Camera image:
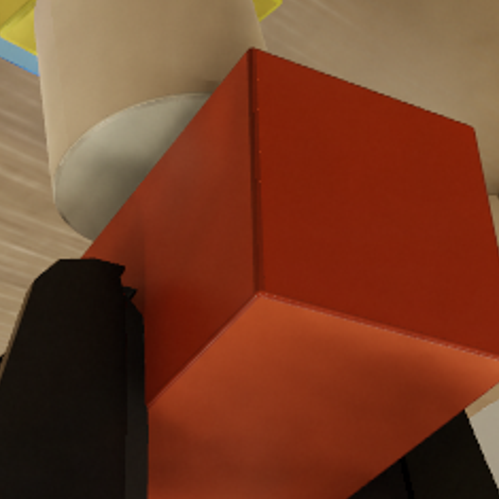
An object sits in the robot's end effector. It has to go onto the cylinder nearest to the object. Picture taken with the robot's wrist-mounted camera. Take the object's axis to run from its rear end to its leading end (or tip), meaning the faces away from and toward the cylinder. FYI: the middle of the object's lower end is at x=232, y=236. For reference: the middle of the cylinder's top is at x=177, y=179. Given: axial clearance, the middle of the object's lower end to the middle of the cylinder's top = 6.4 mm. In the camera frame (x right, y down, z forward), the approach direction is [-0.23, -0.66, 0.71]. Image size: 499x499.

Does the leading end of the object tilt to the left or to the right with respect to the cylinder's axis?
Right
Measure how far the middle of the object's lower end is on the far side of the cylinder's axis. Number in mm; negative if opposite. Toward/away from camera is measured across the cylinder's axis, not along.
5.1
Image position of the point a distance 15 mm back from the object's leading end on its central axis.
x=234, y=348
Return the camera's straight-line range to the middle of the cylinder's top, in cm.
14.8 cm
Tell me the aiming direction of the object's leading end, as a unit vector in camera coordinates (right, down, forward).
[-0.07, -0.68, 0.73]
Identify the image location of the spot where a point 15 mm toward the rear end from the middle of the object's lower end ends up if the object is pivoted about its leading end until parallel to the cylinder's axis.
x=256, y=345
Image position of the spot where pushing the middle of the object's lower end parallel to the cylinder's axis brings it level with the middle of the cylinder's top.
x=222, y=194
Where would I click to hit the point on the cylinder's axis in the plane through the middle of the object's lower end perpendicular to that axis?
x=185, y=221
